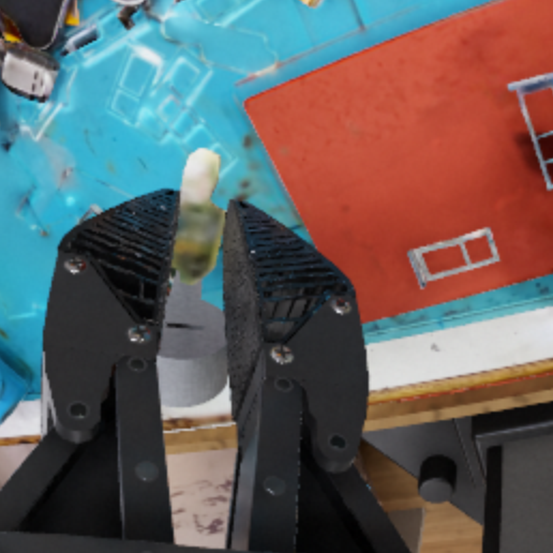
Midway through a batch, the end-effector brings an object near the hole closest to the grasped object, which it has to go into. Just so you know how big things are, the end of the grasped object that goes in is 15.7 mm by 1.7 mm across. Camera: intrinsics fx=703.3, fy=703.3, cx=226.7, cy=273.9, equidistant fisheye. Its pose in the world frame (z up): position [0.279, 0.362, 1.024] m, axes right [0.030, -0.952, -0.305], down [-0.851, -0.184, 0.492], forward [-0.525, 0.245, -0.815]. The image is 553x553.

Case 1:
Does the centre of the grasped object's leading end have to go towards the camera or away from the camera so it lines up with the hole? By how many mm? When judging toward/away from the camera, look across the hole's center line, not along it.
away, 3 mm
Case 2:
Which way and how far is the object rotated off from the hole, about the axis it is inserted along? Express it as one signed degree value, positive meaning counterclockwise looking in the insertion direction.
+7°
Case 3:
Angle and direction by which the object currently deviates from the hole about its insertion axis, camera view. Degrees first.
7° counterclockwise
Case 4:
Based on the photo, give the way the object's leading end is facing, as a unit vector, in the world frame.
[-1.00, 0.04, 0.05]
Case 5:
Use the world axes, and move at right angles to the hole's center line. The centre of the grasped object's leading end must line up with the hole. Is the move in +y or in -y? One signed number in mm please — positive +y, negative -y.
3
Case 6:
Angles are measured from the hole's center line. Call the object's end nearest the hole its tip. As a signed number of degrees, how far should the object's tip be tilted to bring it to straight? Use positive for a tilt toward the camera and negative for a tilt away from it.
-3°
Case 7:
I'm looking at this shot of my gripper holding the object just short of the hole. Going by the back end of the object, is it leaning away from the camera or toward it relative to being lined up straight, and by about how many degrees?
Away from the camera, 3°
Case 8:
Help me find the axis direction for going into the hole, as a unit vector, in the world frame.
[-1.00, 0.05, 0.00]
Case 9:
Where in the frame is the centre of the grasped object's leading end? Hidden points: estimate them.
(189, 284)
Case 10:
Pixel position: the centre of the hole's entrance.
(179, 325)
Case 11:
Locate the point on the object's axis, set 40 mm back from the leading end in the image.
(198, 164)
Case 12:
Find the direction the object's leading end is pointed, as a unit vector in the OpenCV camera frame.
[-0.09, 0.86, 0.50]
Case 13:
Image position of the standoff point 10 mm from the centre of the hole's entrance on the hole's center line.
(181, 301)
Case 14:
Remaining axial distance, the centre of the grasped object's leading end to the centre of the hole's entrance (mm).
19 mm
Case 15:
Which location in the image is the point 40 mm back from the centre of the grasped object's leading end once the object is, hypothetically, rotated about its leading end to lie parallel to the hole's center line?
(197, 167)
